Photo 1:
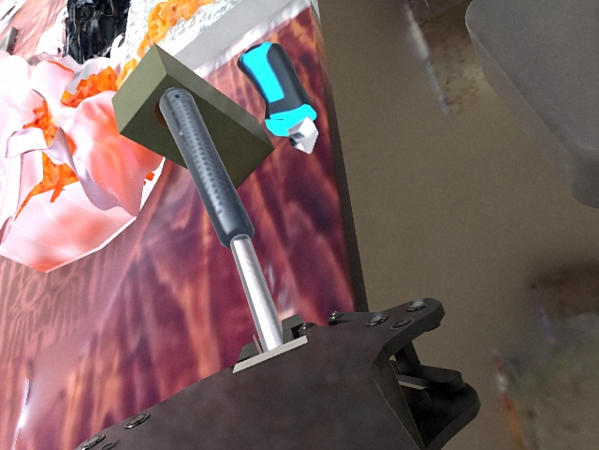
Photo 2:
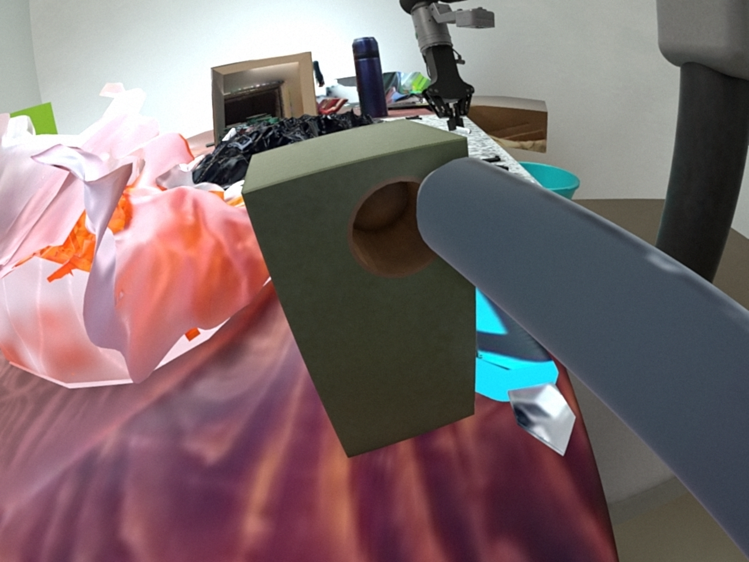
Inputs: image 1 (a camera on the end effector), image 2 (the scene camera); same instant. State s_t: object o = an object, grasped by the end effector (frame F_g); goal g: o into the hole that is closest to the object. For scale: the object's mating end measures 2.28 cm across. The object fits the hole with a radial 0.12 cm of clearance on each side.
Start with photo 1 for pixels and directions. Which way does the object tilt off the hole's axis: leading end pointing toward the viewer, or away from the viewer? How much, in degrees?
1.1 degrees away
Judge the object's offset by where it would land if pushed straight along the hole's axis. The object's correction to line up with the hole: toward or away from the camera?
Away
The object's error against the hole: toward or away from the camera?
Toward
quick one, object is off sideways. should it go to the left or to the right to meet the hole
to the left
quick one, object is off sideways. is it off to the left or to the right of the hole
to the right
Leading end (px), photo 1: (174, 97)
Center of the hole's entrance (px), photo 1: (172, 112)
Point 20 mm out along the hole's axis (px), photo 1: (178, 127)
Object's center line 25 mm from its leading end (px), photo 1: (181, 115)
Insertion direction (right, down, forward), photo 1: [-0.38, -0.68, 0.62]
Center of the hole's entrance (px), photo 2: (401, 229)
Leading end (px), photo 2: (443, 195)
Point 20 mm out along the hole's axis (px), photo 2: (432, 265)
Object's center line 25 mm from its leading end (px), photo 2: (500, 233)
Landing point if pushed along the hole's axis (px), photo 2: (438, 191)
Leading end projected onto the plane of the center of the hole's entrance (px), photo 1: (173, 94)
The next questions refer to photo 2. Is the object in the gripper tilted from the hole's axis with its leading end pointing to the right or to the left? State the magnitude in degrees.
0.6 degrees left
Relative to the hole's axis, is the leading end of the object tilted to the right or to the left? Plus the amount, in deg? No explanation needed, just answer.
0.6 degrees left
